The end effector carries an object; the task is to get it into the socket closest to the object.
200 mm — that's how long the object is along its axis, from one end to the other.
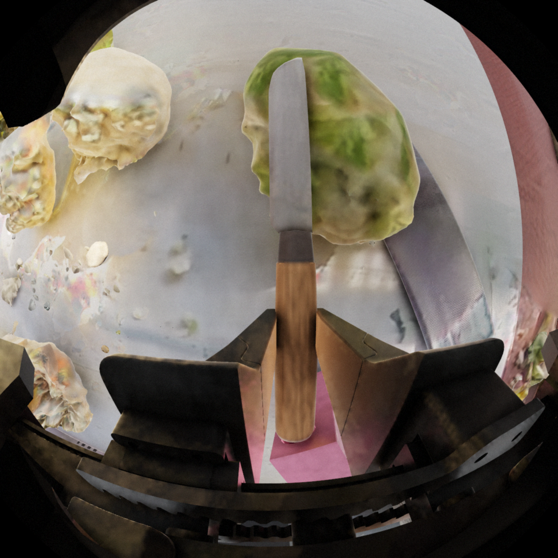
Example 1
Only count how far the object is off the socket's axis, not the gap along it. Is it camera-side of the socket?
Yes.
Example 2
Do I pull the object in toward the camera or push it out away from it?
Push it out away from the camera, 6.5 mm.
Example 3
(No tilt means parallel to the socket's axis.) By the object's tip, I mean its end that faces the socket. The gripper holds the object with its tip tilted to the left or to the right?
The tip is tilted to the left.
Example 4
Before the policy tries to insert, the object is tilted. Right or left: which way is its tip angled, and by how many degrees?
Left, 22 degrees
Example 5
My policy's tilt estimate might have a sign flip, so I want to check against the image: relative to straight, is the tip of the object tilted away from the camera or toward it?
The tip is tilted away from the camera.
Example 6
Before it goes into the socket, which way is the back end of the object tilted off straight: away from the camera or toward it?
The back end is tilted 14° toward the camera.
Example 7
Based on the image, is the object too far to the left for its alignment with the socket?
Yes
